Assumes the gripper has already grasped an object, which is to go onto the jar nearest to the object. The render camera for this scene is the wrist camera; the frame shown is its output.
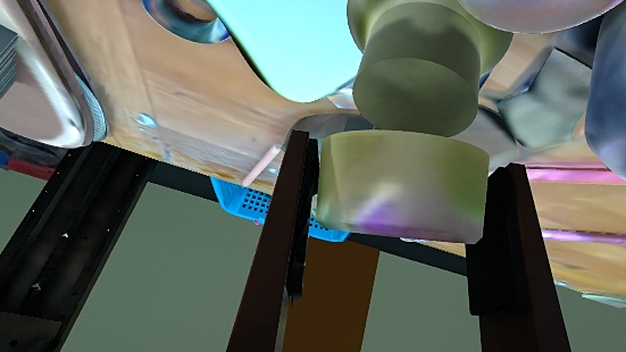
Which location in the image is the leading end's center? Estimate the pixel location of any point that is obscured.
[404, 154]
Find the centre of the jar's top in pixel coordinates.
[414, 105]
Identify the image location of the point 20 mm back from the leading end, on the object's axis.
[397, 224]
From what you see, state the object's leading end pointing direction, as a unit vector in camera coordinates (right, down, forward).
[0.10, -0.99, 0.10]
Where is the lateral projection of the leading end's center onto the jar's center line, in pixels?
[405, 155]
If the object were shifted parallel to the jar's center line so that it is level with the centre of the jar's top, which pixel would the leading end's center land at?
[413, 105]
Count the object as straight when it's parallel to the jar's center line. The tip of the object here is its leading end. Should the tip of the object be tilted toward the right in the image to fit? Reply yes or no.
yes
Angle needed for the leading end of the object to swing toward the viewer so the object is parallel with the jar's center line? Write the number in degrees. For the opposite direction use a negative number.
-18
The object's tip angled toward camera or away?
toward
